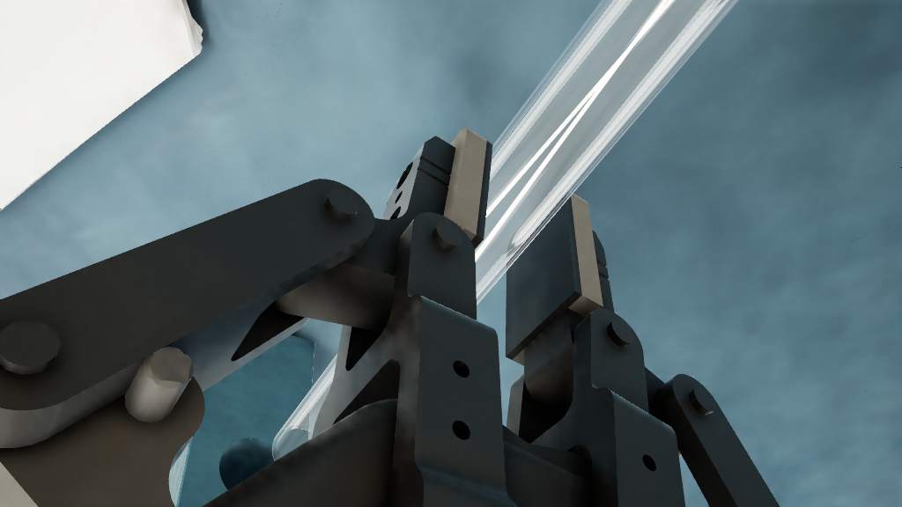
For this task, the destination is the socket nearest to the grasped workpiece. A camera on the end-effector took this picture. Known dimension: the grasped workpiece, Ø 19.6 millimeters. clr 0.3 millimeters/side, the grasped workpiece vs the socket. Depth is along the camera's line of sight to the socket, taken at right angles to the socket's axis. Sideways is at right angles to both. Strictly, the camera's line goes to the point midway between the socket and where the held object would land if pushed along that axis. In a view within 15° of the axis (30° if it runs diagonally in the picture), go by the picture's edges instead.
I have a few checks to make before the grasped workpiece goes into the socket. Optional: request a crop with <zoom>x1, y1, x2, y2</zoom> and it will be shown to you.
<zoom>160, 247, 420, 507</zoom>
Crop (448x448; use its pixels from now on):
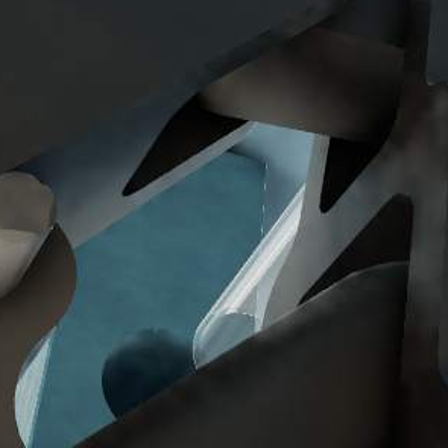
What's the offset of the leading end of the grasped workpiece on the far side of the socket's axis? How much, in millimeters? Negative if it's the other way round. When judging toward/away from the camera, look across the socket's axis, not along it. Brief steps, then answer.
Leading end at (246, 358), socket at (161, 383)
Gap along the axis ≈ 9.8 mm
Pushed straight in, it lands at (223, 386)
Its miss has a component of 36.8 px away from the camera
Scale that way ≈ 5.23 px/mm
Offset = 36.8 / 5.23 = 7.0 mm
So: 7.0
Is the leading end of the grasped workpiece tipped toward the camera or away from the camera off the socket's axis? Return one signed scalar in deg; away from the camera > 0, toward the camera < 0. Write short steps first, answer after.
If it were straight, the grasped workpiece would be seen about 37° from end-on
It's seen about 41° from end-on
Its rear end leans 41 - 37 = 4° away from the camera, so its leading end points toward the camera
So: -4
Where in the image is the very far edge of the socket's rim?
(195, 343)
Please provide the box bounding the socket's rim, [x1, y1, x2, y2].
[102, 328, 218, 441]
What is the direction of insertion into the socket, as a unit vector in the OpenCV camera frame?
[-0.53, 0.64, 0.55]
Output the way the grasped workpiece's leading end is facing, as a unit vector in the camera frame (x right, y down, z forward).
[-0.54, 0.69, 0.48]
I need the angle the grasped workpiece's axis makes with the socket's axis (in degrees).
5
